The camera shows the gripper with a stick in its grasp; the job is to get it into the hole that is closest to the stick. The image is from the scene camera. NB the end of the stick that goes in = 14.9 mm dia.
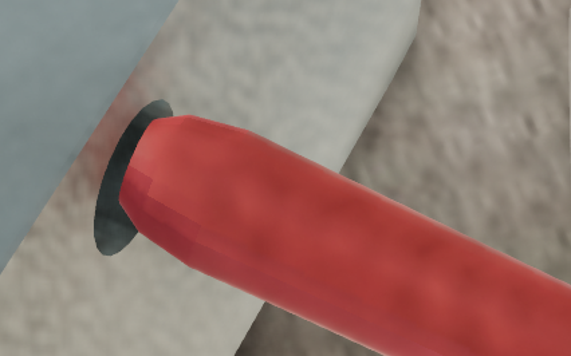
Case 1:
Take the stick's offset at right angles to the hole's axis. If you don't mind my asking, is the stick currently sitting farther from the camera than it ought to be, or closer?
closer

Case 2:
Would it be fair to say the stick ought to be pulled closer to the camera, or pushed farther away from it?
pushed

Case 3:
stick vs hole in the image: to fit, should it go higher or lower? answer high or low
low

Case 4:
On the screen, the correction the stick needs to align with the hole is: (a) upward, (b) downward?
(b) downward

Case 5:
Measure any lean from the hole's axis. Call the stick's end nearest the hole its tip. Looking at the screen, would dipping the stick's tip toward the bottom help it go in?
Yes

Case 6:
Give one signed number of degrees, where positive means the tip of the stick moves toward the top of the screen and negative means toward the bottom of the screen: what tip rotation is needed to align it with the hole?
-3

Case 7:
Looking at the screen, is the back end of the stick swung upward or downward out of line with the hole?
downward

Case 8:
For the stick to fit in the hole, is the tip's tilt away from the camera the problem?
No

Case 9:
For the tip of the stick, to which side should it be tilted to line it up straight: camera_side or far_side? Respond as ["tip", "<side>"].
["tip", "far_side"]
